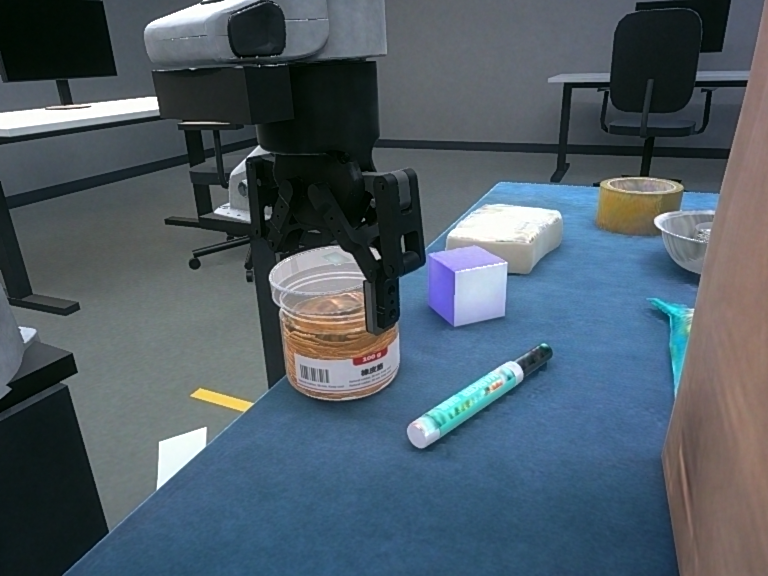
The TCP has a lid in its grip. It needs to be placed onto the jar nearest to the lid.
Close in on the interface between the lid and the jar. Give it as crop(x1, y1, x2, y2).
crop(240, 160, 450, 370)
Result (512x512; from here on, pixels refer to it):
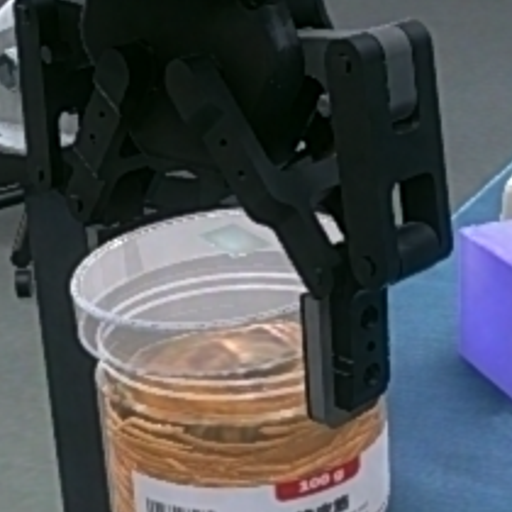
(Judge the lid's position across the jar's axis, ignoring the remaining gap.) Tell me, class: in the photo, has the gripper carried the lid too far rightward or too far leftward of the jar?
It has carried it too far leftward.
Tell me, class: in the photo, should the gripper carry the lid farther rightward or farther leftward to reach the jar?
It should carry it farther rightward.
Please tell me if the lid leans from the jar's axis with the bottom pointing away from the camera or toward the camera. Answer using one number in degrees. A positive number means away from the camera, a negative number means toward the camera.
2
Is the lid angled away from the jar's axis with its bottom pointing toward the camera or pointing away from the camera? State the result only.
Away
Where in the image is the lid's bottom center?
[227, 308]
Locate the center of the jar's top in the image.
[238, 321]
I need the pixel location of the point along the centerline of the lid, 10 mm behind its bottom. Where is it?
[222, 276]
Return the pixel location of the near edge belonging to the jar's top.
[243, 382]
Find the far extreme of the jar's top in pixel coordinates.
[234, 272]
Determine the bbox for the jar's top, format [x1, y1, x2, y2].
[95, 271, 380, 382]
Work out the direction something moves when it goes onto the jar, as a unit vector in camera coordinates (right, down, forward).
[0.03, 0.92, 0.38]
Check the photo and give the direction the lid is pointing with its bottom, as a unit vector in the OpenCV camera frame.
[0.09, 0.90, 0.42]
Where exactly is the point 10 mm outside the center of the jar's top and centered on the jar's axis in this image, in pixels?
[236, 289]
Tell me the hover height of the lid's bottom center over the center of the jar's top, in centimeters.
0.49 cm
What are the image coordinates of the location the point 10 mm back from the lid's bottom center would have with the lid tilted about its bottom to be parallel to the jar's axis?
[225, 275]
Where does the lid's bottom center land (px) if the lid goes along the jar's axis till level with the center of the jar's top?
[228, 324]
